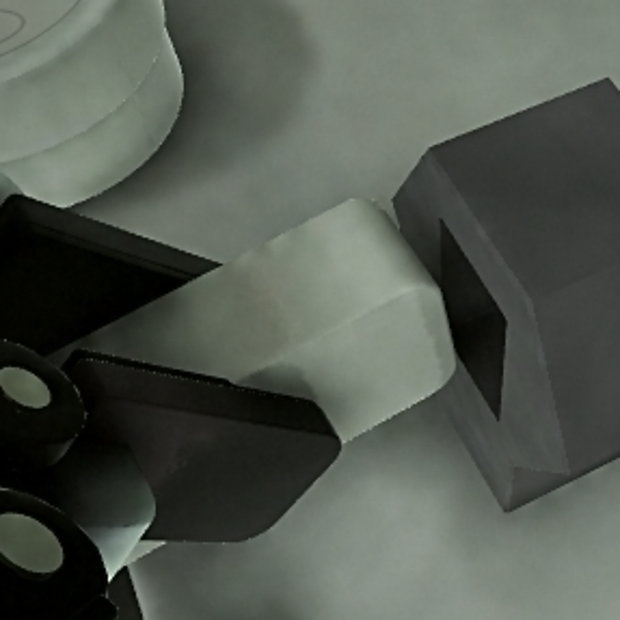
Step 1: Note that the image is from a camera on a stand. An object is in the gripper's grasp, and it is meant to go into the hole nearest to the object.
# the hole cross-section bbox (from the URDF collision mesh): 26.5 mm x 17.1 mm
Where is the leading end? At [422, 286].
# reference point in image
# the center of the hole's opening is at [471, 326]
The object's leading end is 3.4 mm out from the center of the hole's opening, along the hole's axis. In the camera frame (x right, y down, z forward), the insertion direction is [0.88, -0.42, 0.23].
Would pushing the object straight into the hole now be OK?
Not yet. Tilt the object's tail end 5 degrees toward the top of the picture and 4 degrees to the near side, pivoting on its leading end. Roll it 3 degrees clockwise, as seen from its tail end. Move the object 7.3 mm toward the bottom of the picture and 2.3 mm to the near side. Then guide it straight in.
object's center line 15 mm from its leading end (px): [321, 341]
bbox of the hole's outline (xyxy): [439, 214, 507, 423]
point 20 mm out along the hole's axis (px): [331, 388]
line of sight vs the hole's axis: 75 degrees
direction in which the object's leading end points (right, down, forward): [0.86, -0.49, 0.15]
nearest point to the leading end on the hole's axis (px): [448, 336]
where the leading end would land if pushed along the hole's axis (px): [445, 277]
